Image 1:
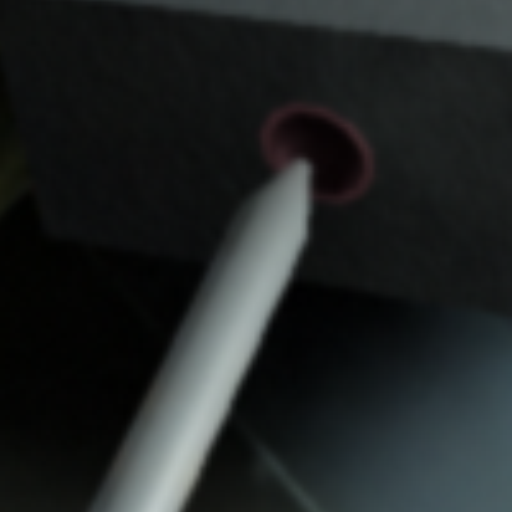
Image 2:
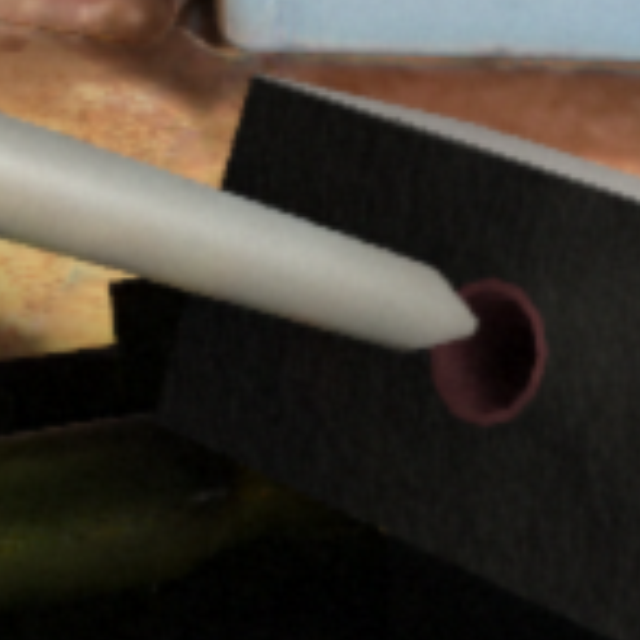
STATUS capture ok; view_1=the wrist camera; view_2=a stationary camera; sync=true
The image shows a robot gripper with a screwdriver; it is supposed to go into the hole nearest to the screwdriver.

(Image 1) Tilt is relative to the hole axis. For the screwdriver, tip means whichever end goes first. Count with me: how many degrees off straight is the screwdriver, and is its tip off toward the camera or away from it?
11.9 degrees, away from the camera.

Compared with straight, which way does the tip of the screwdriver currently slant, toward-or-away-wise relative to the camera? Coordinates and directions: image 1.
Away from the camera

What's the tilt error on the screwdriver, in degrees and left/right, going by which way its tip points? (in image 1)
4.2° left

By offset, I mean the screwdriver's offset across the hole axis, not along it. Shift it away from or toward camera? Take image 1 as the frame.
Away

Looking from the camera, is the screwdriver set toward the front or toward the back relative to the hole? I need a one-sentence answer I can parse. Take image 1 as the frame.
It is set toward the front.
